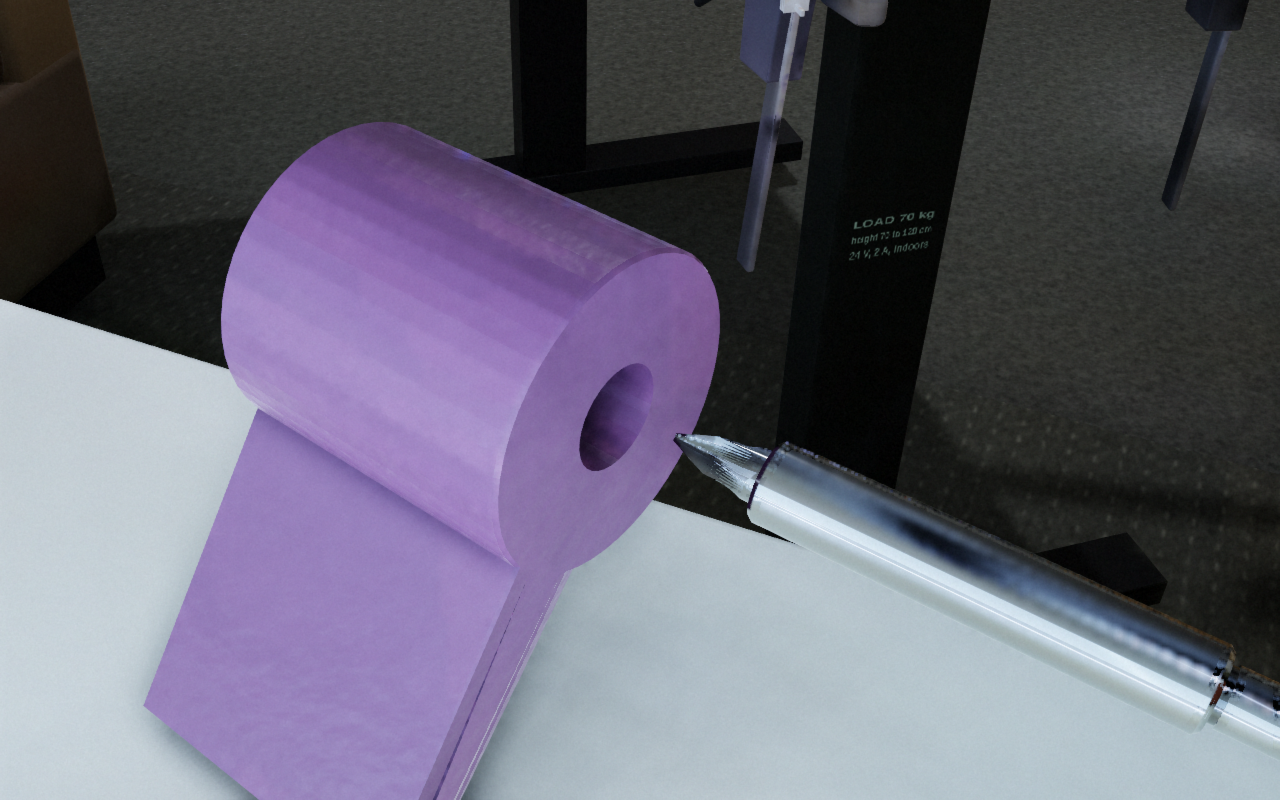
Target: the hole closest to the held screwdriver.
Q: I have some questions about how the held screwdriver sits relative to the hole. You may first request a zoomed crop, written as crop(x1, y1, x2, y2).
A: crop(500, 210, 940, 650)
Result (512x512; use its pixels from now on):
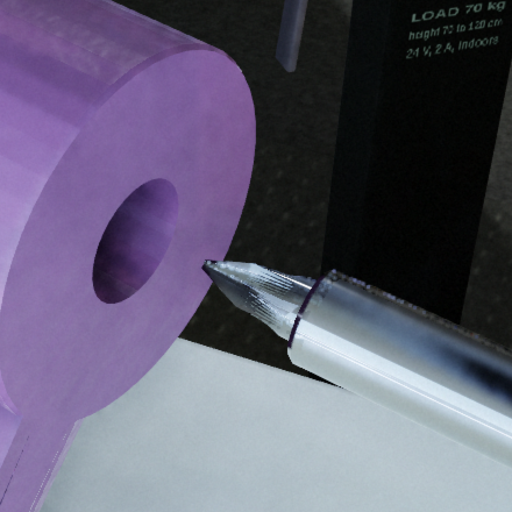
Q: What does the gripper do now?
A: Swing the held screwdriver's rear end 2.4° down in the image and 8.2° closer to the camera, pivoting on its leading end. Shift the held screwdriver 4.1 mm farther from the camera. Then push it straight in.
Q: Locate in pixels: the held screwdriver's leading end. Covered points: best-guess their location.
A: (204, 264)
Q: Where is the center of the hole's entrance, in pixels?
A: (136, 241)
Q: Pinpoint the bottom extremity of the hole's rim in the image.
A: (104, 302)
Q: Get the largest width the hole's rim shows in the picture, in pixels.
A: 138 px
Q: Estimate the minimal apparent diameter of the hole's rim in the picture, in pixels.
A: 64 px
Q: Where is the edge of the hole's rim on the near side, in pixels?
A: (106, 226)
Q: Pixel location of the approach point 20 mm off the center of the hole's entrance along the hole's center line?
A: (306, 331)
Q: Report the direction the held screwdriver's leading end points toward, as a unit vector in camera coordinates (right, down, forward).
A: [-0.86, -0.40, 0.33]
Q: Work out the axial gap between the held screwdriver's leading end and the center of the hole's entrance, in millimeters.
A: 9.6 mm
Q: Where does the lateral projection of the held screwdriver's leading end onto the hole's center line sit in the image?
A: (215, 283)
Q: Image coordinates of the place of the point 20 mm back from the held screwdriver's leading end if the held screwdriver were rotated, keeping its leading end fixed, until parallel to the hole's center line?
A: (388, 360)
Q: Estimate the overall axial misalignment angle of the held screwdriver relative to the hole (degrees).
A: 8.6°
